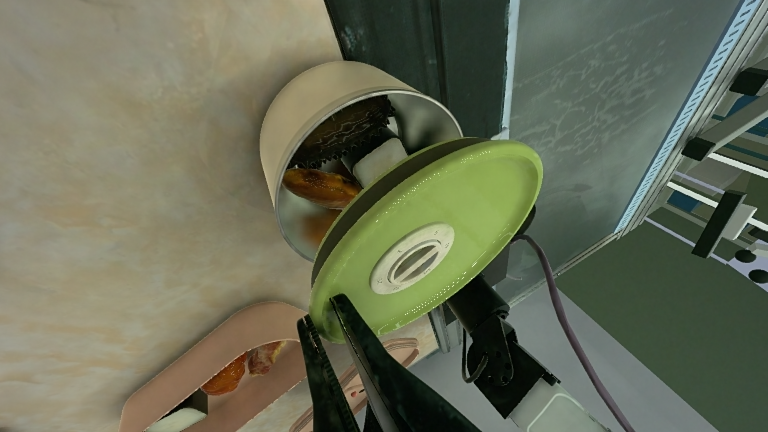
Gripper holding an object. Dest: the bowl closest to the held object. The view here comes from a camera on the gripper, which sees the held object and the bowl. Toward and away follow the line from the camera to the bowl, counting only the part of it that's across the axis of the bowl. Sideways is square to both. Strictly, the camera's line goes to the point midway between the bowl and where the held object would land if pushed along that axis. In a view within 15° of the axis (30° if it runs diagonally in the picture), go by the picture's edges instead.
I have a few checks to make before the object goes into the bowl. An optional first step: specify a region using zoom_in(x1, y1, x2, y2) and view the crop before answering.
zoom_in(150, 0, 580, 430)
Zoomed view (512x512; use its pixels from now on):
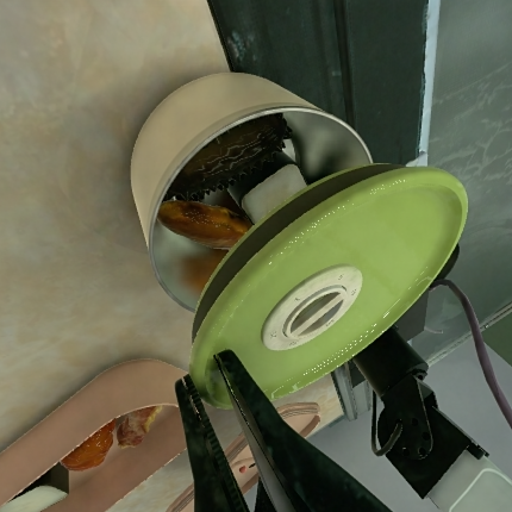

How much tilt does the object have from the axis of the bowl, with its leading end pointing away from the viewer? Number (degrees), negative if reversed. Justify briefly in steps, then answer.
If it were straight, the object would be seen about 55° from end-on
It's seen about 64° from end-on
Its rear end leans 64 - 55 = 9° away from the viewer, so its leading end points toward the viewer
=> -9

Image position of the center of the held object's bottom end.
(319, 283)

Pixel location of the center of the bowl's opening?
(275, 233)

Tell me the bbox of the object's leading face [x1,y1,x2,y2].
[192, 162, 424, 368]

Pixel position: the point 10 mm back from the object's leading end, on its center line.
(334, 301)

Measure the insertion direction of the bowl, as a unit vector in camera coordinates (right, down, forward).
[-0.44, -0.59, 0.68]

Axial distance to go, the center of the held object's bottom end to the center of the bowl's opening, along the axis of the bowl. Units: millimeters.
38.5 mm

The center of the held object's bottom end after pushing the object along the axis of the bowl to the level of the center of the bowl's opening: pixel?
(277, 232)
